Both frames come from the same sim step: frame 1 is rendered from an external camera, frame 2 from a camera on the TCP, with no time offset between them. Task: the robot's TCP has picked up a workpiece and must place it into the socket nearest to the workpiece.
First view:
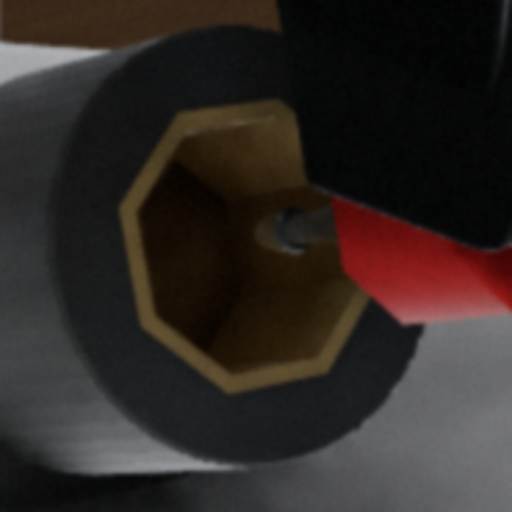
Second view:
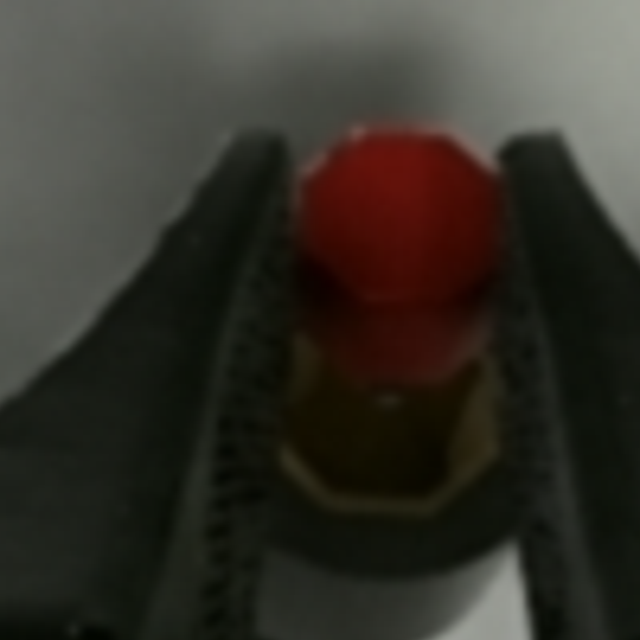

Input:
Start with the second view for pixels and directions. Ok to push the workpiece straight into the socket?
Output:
No. Swing the workpiece's back end 6° right, pivoting on its leading end. Then guide it straight in.
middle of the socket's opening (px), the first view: x=253, y=245
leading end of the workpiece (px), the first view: x=262, y=234
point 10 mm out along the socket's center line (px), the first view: x=317, y=235
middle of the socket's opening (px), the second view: x=379, y=398
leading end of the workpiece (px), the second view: x=387, y=396
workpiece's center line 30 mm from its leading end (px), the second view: x=403, y=239
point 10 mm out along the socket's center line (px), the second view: x=394, y=354
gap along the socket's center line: 2.4 mm
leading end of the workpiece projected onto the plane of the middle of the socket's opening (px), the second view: x=383, y=406
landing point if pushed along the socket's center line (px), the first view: x=247, y=236
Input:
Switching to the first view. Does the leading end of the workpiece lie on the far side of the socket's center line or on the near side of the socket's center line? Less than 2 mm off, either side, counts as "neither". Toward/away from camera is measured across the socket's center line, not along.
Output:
neither
